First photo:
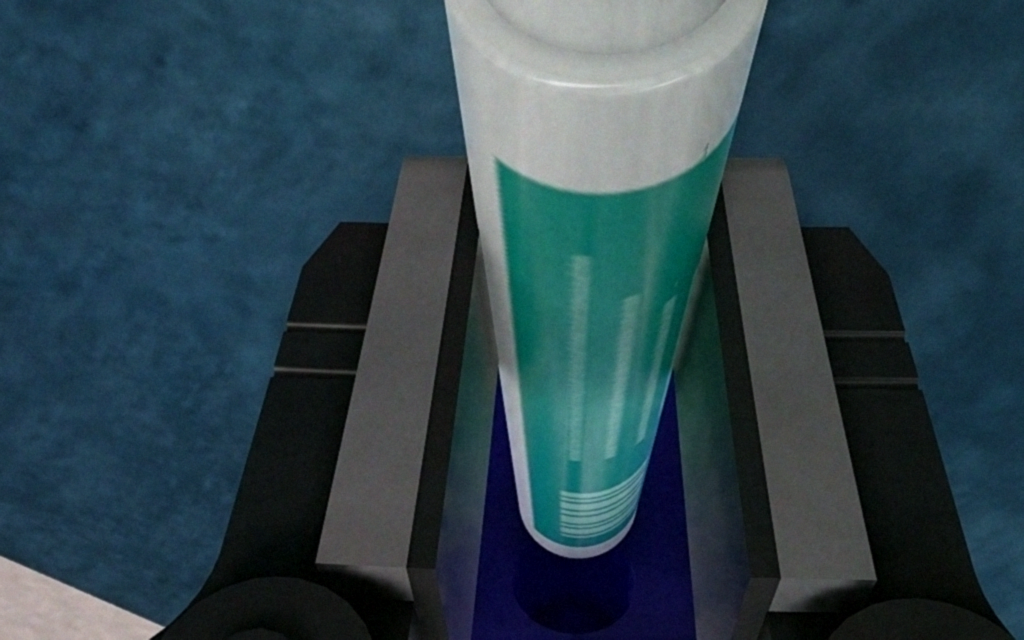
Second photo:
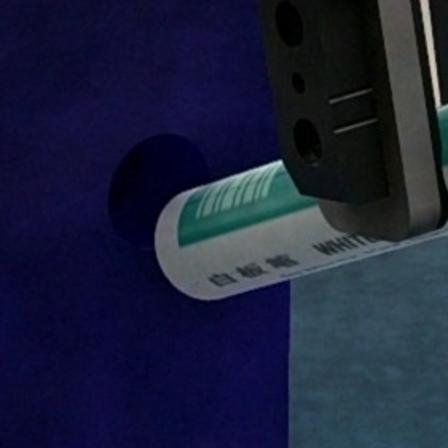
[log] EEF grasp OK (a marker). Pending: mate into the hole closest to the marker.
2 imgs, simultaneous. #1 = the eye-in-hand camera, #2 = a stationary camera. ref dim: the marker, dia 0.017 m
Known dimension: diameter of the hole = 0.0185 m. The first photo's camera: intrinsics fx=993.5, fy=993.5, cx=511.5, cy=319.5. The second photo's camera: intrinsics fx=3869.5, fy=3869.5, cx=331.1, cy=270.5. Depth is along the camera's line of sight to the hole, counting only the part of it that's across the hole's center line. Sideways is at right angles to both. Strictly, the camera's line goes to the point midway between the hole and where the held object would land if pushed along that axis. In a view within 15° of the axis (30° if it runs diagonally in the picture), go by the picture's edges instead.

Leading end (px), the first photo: (577, 500)
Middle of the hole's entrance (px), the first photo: (573, 579)
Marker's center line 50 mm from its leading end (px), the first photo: (584, 367)
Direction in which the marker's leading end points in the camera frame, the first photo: [0.05, 0.43, 0.90]
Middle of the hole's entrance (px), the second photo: (159, 192)
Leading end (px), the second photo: (203, 244)
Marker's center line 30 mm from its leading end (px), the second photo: (303, 213)
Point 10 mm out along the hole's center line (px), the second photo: (195, 209)
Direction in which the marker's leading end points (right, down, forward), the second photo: [-0.51, 0.14, 0.85]
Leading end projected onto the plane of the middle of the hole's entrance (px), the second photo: (159, 222)
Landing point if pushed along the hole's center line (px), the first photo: (575, 552)
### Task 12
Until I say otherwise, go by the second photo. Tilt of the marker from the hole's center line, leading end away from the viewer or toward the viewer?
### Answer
Away
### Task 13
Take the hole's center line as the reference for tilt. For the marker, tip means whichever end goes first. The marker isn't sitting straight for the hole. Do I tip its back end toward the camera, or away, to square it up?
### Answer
Away
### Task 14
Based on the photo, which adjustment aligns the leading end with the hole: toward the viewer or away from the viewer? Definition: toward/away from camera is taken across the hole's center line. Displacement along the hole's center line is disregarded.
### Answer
Toward
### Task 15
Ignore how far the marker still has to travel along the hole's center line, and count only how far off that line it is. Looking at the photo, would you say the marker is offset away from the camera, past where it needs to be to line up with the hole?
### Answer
Yes
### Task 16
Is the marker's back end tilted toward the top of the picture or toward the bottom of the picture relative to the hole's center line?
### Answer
Up
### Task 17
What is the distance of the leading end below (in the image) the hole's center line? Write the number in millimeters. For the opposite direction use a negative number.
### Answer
4.2
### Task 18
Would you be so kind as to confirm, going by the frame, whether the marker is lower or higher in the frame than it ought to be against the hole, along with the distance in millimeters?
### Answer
Lower, 4.2 mm
